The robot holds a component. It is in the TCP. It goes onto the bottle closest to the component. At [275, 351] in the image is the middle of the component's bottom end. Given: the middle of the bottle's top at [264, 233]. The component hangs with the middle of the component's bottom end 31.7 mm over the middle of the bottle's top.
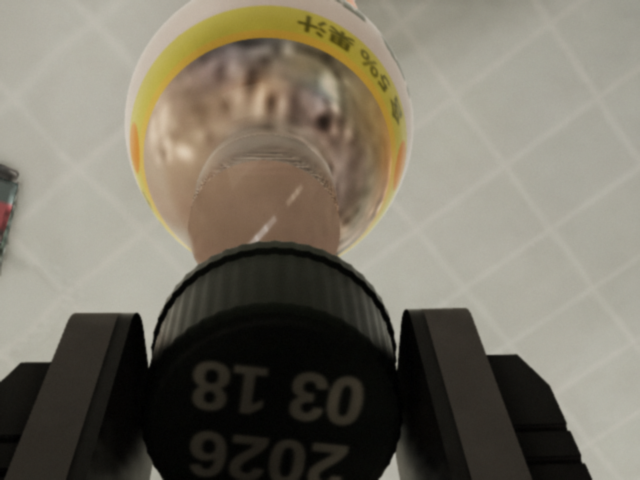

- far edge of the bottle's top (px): [262, 301]
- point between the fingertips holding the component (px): [273, 410]
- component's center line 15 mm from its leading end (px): [273, 418]
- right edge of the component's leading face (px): [394, 354]
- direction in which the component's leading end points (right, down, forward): [-0.04, -0.36, 0.93]
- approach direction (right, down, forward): [-0.05, -0.40, 0.92]
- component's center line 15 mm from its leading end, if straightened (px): [274, 423]
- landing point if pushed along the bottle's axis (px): [276, 249]

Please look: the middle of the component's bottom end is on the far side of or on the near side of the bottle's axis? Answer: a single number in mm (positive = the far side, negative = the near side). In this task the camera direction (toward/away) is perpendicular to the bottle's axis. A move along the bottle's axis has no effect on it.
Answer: 3

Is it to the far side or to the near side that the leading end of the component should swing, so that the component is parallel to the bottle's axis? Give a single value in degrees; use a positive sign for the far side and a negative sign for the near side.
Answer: -2

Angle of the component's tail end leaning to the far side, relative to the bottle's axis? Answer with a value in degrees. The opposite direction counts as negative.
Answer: -2
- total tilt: 2°
